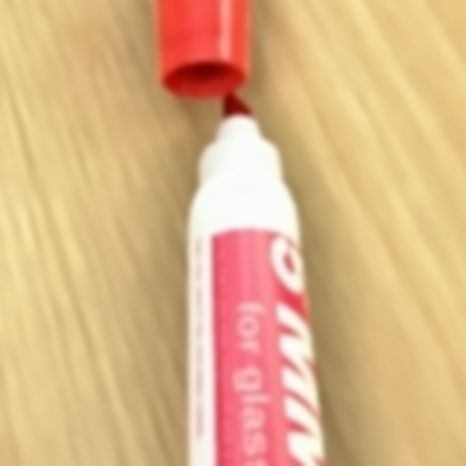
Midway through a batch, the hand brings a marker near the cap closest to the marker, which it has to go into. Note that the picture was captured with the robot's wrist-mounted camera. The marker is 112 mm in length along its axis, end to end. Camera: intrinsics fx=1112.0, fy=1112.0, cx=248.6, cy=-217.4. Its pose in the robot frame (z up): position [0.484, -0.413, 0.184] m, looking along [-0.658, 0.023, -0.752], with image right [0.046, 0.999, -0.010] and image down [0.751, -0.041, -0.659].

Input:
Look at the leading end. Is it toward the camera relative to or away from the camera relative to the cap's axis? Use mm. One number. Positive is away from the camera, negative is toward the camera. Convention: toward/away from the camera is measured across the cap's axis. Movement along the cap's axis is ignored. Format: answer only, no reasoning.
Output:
3
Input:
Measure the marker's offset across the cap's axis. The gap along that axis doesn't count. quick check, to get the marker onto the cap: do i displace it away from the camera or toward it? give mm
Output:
toward the camera, 3 mm
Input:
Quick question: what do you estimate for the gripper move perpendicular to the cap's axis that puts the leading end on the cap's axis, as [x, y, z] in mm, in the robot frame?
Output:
[0.0, -4.8, 3.1]
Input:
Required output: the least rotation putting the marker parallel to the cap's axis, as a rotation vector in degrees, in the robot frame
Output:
[0, 16, -1]
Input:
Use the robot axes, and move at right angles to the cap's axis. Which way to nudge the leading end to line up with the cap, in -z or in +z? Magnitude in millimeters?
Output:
+z, 3 mm
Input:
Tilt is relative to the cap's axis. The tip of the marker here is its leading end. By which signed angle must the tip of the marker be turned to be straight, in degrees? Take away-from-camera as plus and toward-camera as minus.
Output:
-16°
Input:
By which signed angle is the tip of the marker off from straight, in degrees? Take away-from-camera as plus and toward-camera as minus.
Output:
+16°
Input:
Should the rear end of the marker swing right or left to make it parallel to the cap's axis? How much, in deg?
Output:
0°
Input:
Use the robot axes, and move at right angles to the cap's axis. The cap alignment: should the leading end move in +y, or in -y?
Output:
-y
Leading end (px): (232, 97)
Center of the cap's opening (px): (203, 79)
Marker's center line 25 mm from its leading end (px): (238, 225)
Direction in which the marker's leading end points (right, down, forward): [-0.05, -0.54, 0.84]
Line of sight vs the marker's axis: 49°
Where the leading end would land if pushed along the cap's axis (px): (232, 86)
